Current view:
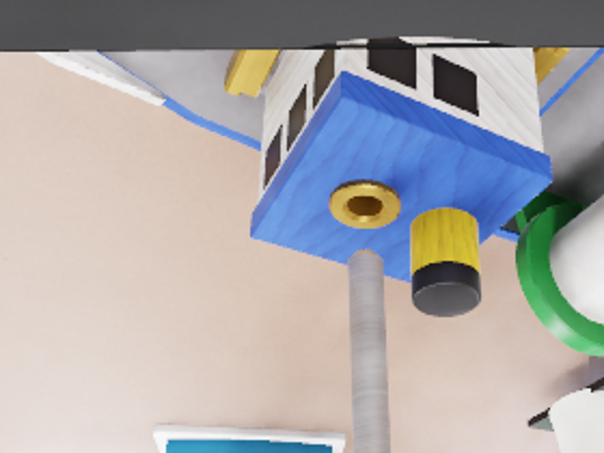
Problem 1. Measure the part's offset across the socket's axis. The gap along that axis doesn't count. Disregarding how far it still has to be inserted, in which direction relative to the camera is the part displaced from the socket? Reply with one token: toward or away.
toward
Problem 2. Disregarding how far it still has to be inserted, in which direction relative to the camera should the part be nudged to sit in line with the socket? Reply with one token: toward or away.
away
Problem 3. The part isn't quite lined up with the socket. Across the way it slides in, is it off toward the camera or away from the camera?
toward
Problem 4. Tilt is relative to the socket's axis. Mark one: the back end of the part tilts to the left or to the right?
right
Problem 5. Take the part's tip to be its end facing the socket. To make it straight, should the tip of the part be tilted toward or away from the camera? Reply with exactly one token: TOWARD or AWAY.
AWAY
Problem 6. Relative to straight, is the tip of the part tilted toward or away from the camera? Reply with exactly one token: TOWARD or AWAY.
TOWARD
